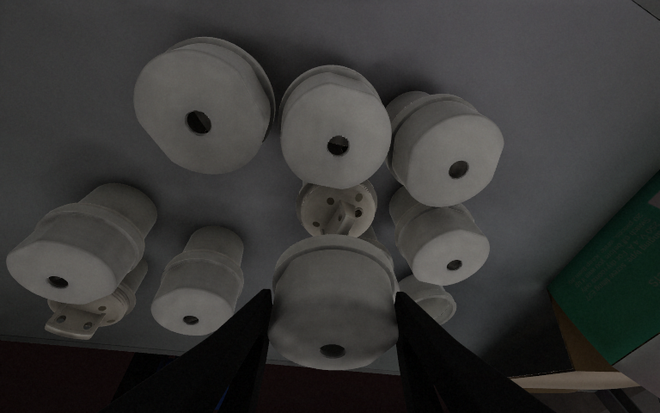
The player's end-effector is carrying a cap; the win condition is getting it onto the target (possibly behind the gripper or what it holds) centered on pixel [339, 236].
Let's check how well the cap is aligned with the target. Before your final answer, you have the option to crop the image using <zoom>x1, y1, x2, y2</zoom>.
<zoom>230, 190, 410, 370</zoom>
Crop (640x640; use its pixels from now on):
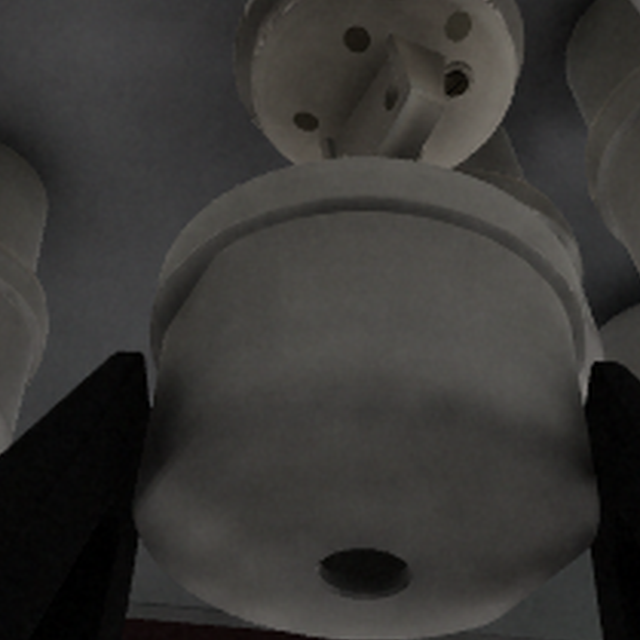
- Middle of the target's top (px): (389, 165)
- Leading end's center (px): (367, 314)
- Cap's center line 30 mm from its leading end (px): (363, 562)
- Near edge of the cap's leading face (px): (338, 155)
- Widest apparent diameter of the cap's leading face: 421 px
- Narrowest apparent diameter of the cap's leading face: 284 px
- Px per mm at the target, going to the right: 7.0
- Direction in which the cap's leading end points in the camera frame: [0.02, -0.57, 0.82]
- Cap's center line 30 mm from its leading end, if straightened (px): (402, 558)
